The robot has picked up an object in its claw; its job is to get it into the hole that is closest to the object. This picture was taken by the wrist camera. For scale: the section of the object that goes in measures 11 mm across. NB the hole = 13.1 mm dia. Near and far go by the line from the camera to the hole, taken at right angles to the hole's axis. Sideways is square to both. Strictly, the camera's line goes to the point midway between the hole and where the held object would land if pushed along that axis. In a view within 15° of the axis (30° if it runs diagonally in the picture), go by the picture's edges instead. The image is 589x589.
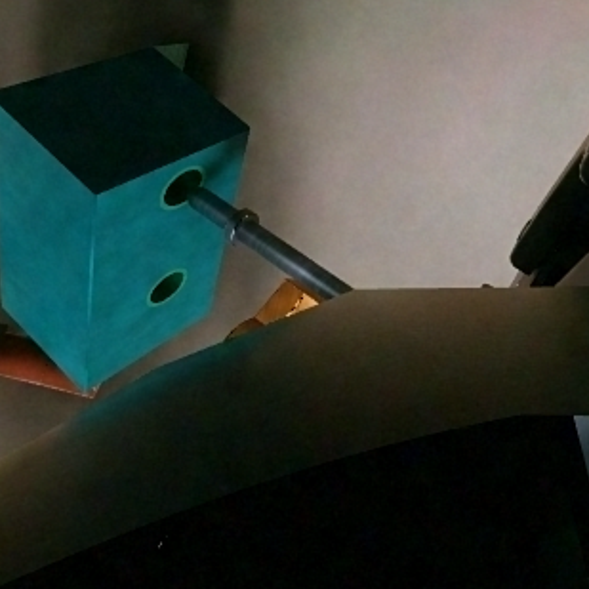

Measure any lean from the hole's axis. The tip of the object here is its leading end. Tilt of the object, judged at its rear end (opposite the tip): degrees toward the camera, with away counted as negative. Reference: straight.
5.8°
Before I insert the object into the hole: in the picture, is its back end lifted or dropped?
Lifted
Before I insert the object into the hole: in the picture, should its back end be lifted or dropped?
Dropped
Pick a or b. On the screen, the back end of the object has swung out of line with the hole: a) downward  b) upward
b
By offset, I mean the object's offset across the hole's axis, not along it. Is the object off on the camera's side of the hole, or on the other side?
the other side
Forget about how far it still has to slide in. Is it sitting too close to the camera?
No
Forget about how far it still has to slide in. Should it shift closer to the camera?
Yes
